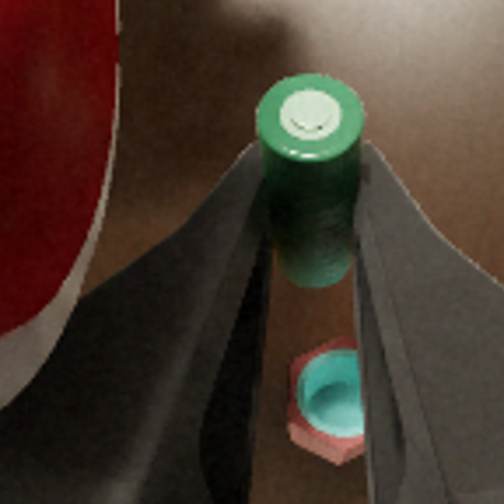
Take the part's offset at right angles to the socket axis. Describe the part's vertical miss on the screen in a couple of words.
Too far up

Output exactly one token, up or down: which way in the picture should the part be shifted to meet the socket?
down

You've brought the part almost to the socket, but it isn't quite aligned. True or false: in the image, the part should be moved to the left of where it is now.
False

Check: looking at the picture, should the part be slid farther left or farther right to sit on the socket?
Farther right

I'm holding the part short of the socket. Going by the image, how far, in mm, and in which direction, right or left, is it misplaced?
7 mm, left
